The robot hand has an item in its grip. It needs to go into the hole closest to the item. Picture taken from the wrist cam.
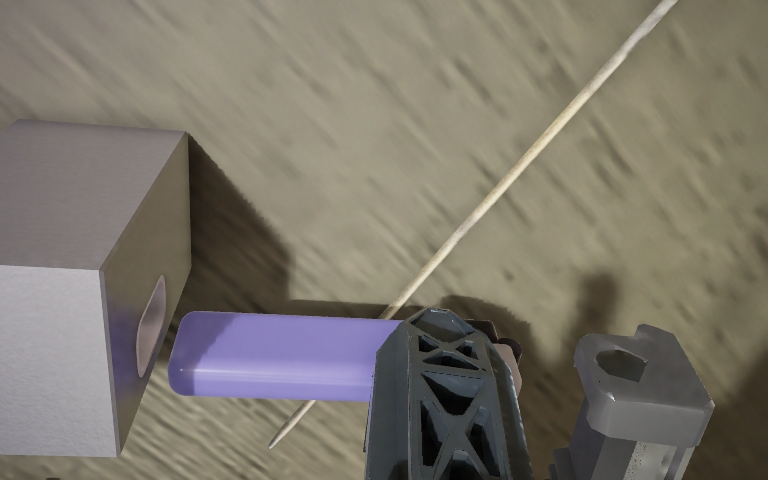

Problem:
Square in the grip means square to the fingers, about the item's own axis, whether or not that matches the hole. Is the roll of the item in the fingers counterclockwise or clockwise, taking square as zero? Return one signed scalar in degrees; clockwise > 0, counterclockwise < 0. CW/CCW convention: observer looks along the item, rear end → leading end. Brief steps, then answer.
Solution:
Across its leading end, its midline runs from [173, 336] to [175, 365]
Square in the fingers, that would run from [173, 334] to [174, 366]
So it's rolled about 6° counterclockwise
Answer: -6
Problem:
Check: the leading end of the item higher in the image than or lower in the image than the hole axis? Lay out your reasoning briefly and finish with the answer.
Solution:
Leading end at [174, 351], hole at [152, 323]
Gap along the axis ≈ 2.7 mm
Pushed straight in, it lands at [162, 350]
Its miss has a component of 26.5 px down in the image
Scale that way ≈ 4.51 px/mm
Offset = 26.5 / 4.51 = 5.9 mm
Answer: lower
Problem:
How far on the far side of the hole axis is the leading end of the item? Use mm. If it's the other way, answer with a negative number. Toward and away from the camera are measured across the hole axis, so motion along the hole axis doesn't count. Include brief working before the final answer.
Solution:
Leading end at [174, 351], hole at [152, 323]
Gap along the axis ≈ 2.7 mm
Pushed straight in, it lands at [162, 350]
Its miss has a component of 12.3 px farther from the camera
Scale that way ≈ 0.95 px/mm
Offset = 12.3 / 0.95 = 12.9 mm
Answer: 12.9
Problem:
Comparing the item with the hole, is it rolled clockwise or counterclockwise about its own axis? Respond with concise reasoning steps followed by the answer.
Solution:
Across its leading end, its midline runs from [173, 336] to [175, 365]
Matched to the hole, that would run from [173, 334] to [174, 367]
So it's rolled about 7° counterclockwise
Answer: counterclockwise
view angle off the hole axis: 78°
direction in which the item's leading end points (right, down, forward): [-0.99, -0.06, -0.11]
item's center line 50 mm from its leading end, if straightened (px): [386, 359]
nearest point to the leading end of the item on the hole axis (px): [165, 324]
